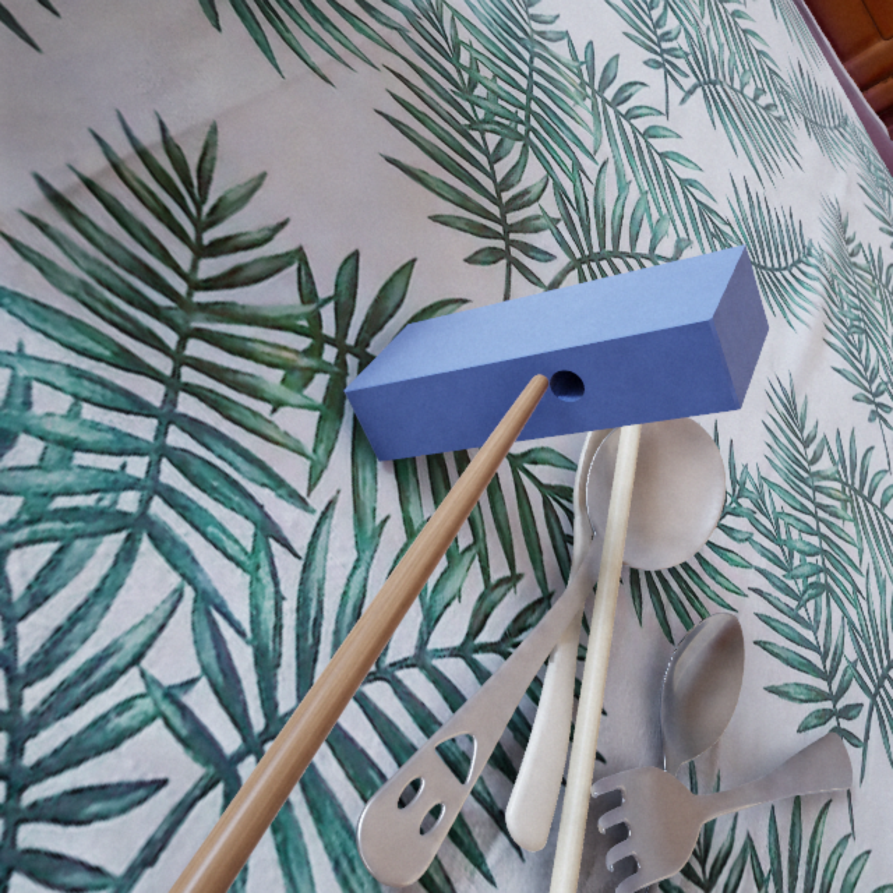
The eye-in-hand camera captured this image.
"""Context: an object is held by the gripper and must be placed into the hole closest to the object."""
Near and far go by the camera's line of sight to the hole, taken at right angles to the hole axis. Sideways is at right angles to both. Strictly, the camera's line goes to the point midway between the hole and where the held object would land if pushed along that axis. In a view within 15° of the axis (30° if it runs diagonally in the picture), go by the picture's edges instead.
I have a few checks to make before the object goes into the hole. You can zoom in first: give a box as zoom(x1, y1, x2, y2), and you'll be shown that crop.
zoom(460, 310, 600, 450)
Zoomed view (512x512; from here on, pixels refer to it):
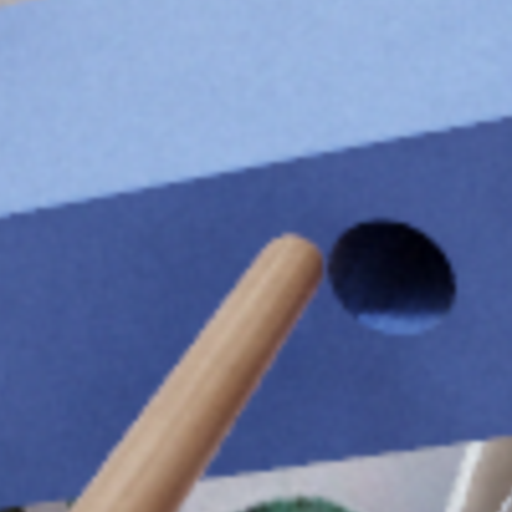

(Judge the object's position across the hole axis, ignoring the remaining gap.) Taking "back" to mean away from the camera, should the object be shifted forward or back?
back

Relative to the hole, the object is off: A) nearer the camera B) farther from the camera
A

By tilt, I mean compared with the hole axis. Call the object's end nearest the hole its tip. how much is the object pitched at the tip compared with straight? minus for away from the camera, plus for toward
+2°

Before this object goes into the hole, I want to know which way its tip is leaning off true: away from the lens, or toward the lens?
Toward the lens
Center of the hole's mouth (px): (391, 277)
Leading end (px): (299, 256)
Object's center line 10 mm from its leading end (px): (234, 351)
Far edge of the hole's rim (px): (361, 322)
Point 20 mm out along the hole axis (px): (269, 467)
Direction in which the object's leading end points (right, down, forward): [0.41, -0.56, 0.72]
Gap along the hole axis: 3.9 mm
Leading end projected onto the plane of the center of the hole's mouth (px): (322, 222)
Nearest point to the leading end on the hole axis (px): (369, 312)
